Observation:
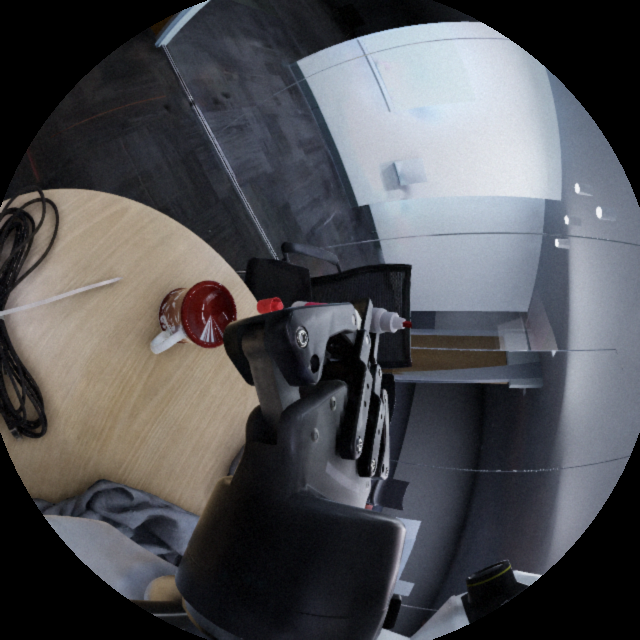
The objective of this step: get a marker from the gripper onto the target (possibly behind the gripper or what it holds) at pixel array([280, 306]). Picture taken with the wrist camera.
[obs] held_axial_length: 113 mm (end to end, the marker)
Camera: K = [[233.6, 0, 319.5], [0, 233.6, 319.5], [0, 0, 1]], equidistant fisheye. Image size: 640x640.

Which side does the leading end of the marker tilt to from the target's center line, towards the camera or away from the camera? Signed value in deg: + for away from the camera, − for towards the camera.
16
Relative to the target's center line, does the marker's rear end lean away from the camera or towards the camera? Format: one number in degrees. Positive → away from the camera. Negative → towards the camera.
-16
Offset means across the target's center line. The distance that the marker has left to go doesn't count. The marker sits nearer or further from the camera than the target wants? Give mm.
Nearer, 6.2 mm.
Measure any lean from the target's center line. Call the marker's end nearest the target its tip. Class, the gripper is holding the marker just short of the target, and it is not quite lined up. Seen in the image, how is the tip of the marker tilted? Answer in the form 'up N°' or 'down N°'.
up 5°
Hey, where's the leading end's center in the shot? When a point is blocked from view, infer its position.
[297, 311]
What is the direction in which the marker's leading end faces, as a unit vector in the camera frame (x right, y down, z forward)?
[-0.68, -0.10, 0.72]
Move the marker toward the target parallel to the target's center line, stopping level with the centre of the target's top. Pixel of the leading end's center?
[276, 311]
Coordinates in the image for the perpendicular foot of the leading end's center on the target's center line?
[301, 305]
